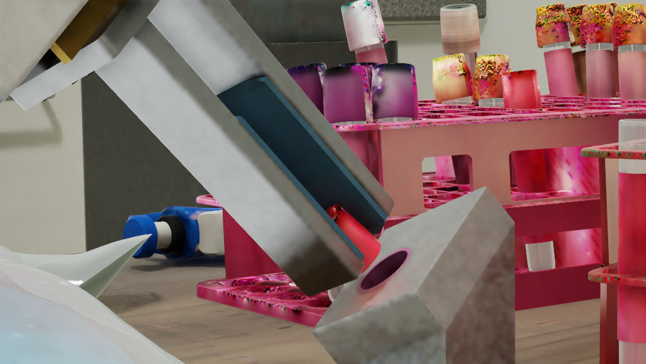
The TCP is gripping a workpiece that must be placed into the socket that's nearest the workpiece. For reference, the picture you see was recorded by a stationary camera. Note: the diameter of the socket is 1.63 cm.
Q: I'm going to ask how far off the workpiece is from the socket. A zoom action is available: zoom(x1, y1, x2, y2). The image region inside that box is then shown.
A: zoom(320, 210, 450, 340)
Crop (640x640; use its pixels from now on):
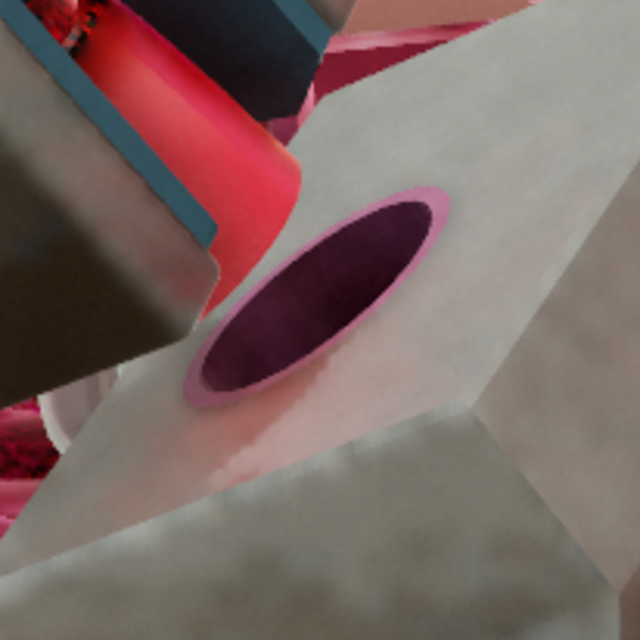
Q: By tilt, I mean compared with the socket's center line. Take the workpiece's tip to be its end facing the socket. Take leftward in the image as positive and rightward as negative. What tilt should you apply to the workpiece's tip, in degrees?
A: 8°
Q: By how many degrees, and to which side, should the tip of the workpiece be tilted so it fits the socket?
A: 8° to the left
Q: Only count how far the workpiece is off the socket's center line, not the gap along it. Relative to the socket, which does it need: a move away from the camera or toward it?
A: away
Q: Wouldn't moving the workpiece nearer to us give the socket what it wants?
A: No
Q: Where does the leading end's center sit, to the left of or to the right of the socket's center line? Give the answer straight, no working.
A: Left
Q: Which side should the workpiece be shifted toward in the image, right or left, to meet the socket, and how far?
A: Right, 3 mm
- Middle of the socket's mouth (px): [315, 296]
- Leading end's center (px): [212, 258]
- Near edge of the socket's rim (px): [342, 329]
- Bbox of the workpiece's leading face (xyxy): [119, 160, 306, 356]
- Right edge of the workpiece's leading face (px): [302, 164]
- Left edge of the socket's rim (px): [202, 386]
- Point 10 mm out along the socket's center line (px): [209, 163]
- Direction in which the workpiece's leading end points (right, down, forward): [0.70, 0.67, 0.25]
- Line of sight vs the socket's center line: 73 degrees
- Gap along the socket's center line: 0.007 m
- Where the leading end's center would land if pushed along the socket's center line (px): [291, 357]
